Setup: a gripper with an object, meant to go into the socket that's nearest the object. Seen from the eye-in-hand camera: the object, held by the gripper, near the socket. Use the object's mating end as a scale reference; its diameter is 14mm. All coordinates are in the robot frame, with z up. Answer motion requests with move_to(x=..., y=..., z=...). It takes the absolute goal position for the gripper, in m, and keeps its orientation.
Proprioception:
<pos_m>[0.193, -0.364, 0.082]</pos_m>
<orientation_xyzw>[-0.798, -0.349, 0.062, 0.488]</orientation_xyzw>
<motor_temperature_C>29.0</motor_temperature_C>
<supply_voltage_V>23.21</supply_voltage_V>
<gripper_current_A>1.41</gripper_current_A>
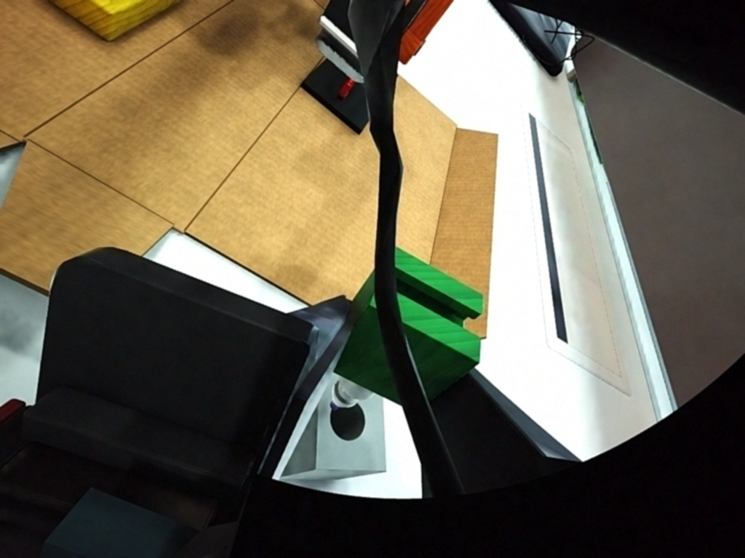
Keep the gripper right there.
move_to(x=0.193, y=-0.364, z=0.082)
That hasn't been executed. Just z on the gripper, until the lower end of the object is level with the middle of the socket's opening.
move_to(x=0.193, y=-0.364, z=0.079)
